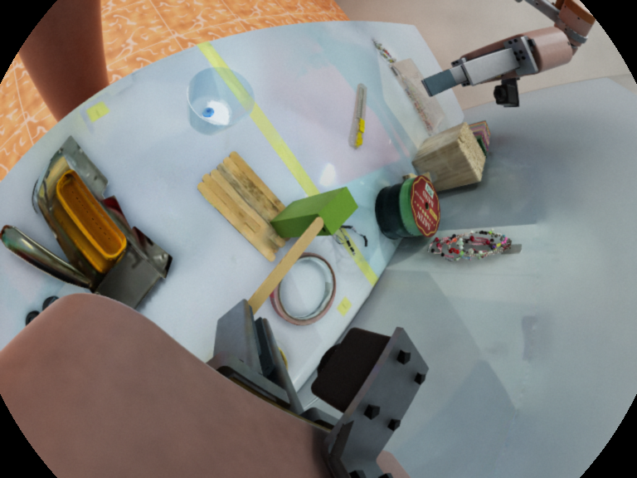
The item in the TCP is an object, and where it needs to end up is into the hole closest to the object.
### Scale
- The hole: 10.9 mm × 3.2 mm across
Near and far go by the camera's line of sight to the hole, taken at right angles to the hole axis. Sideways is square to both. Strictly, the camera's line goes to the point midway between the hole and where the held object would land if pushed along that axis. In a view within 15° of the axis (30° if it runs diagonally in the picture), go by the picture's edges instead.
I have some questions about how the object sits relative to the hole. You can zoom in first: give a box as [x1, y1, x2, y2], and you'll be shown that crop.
[260, 170, 360, 270]
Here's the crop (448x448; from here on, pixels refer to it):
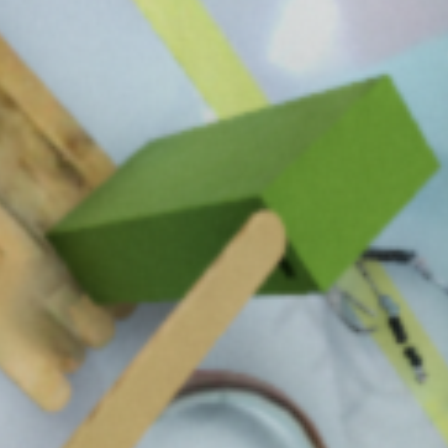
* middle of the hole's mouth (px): (278, 254)
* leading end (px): (278, 223)
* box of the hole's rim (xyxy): [256, 229, 299, 279]
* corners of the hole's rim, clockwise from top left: (256, 231), (267, 229), (299, 278), (288, 279)
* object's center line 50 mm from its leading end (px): (108, 434)
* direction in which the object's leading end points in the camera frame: [0.51, -0.67, 0.54]
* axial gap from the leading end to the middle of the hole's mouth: 0.7 mm
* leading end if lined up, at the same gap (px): (275, 257)
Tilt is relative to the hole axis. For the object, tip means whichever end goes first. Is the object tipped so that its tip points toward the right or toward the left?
Its tip points toward the left.
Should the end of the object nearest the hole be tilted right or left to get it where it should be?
right
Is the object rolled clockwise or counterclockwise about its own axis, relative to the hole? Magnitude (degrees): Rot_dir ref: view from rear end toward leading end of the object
Unclear from this view: probably between 36° clockwise and 5° clockwise. A closer look or another angle would help.
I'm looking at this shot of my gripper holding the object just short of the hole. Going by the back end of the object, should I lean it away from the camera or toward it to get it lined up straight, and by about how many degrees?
Away from the camera, 5°
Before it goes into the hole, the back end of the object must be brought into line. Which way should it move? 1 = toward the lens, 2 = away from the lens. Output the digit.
2
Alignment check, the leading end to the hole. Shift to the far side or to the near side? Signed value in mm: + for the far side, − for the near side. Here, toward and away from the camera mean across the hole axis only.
8.8
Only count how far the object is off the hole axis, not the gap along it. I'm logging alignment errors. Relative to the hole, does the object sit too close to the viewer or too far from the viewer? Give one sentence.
It sits too close to the viewer.
